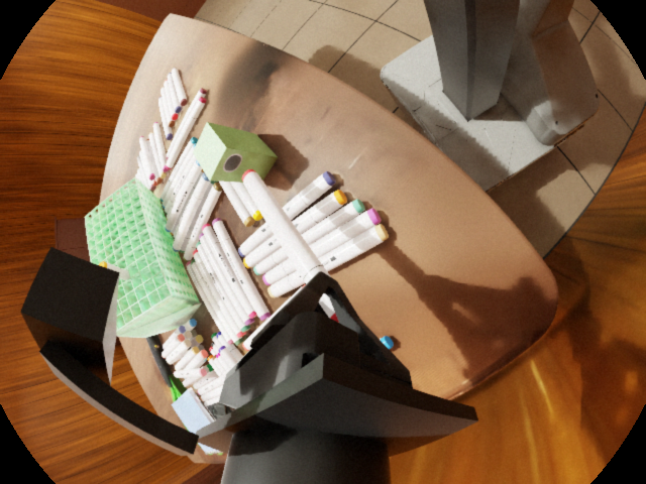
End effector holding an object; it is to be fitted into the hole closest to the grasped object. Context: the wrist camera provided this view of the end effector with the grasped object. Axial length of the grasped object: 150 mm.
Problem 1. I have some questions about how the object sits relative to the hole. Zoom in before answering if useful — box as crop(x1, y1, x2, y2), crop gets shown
crop(200, 120, 320, 240)
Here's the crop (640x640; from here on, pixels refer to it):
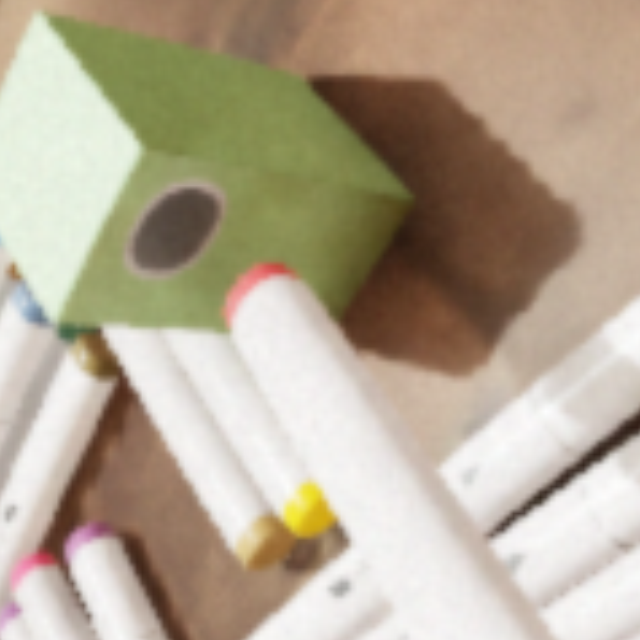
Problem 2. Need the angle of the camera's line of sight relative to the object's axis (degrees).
41 degrees
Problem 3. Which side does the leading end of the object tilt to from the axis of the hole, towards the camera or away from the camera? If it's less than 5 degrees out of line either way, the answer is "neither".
away
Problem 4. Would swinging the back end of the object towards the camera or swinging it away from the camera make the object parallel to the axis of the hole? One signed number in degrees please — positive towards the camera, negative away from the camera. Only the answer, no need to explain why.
-11
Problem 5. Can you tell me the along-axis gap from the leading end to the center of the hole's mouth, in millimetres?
30.7 mm
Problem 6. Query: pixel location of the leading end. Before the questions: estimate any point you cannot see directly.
[259, 295]
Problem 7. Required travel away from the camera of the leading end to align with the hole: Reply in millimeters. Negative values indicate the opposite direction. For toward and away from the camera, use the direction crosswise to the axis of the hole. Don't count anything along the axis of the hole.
6.3
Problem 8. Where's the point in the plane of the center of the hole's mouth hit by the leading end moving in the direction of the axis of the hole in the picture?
[182, 196]
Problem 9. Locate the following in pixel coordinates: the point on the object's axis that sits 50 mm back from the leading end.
[379, 481]
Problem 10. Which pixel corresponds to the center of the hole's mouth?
[175, 230]
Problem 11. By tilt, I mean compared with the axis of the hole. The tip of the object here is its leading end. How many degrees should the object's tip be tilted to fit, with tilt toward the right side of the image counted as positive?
-4°
